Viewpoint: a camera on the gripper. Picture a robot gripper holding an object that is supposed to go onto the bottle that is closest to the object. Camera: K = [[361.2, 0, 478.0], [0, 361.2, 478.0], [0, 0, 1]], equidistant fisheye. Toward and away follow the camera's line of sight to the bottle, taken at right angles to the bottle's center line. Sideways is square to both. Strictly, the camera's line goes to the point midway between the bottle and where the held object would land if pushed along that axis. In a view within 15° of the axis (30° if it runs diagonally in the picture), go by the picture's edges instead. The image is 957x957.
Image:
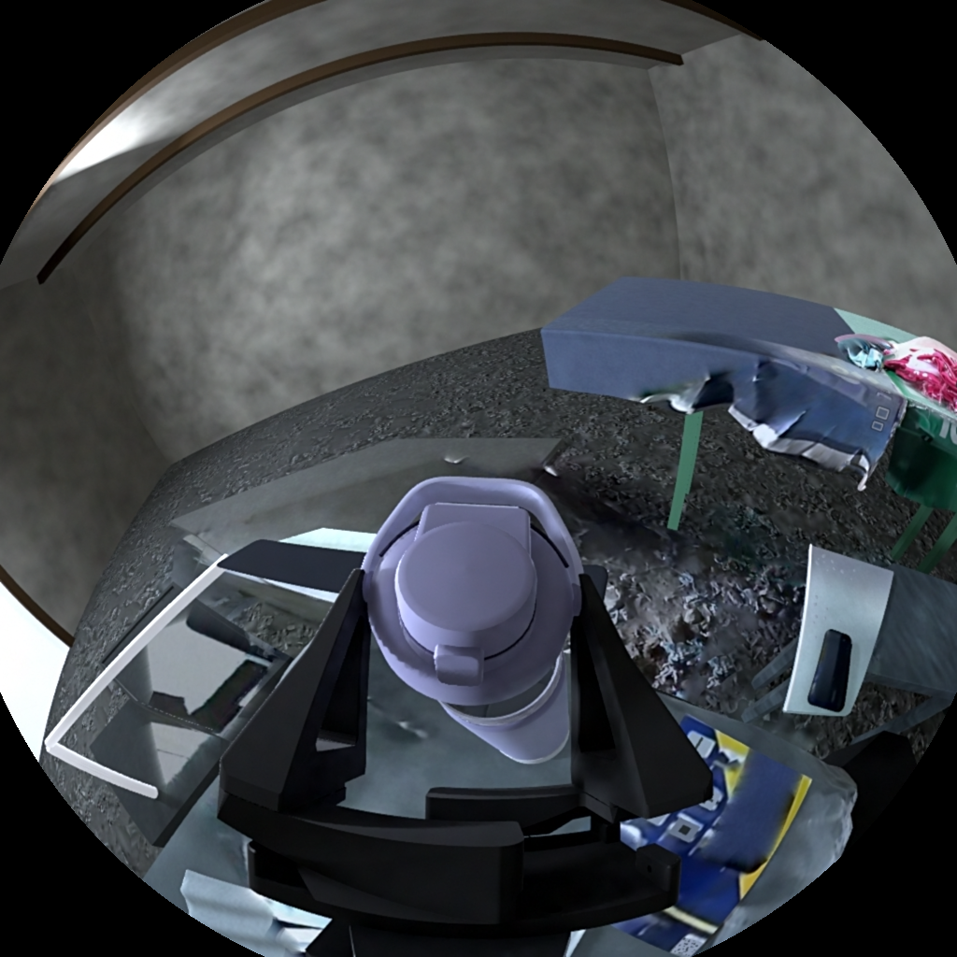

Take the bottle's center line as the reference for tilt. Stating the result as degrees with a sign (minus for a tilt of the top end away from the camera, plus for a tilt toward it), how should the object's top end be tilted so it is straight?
-5°

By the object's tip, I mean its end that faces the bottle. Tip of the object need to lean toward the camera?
Yes

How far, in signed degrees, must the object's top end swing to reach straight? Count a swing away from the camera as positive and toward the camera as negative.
+5°

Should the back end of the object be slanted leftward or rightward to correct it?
It should be slanted leftward.

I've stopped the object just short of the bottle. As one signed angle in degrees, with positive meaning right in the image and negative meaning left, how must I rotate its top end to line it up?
-12°
